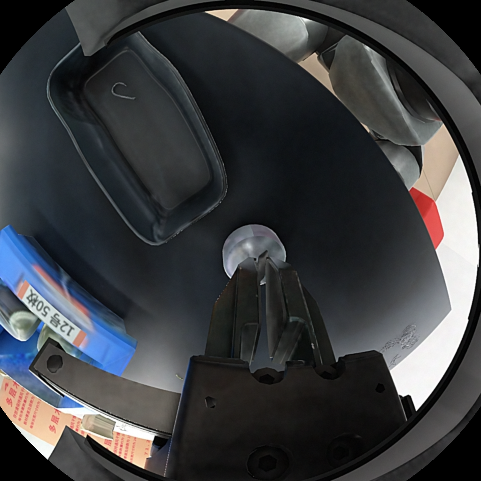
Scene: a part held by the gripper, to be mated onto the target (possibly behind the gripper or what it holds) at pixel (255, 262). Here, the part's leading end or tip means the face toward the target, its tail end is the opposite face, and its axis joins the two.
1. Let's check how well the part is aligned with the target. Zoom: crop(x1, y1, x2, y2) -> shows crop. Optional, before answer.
crop(200, 220, 320, 340)
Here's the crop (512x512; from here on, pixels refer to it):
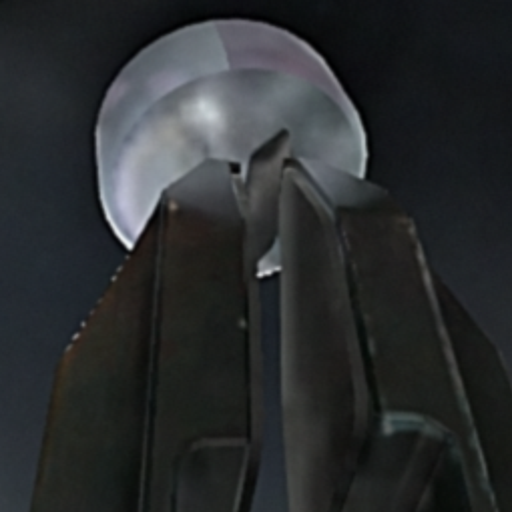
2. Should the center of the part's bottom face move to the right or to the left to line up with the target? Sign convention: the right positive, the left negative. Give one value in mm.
-2.6
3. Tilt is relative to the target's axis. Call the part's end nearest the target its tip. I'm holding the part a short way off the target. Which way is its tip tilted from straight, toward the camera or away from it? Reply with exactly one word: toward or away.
away
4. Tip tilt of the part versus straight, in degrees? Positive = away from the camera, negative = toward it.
+21°
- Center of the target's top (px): (238, 182)
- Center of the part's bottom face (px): (264, 196)
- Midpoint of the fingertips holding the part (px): (267, 175)
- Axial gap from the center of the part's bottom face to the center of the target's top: 4.6 mm
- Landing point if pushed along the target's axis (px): (257, 177)
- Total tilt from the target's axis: 21°
